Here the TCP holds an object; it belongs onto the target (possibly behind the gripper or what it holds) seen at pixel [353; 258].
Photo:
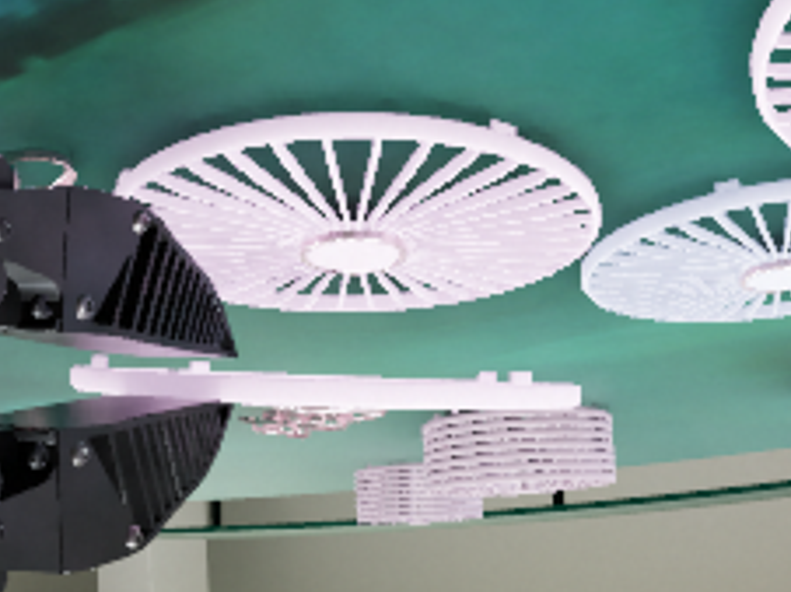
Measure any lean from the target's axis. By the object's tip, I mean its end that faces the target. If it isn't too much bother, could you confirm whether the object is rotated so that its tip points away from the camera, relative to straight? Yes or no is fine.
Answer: No
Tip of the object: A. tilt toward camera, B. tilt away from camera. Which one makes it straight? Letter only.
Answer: B
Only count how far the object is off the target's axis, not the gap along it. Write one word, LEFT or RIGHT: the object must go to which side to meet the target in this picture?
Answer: RIGHT
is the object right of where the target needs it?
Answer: no
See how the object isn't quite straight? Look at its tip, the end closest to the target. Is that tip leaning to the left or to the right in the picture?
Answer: Right
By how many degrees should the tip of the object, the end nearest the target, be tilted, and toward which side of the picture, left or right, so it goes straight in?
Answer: 3° to the left
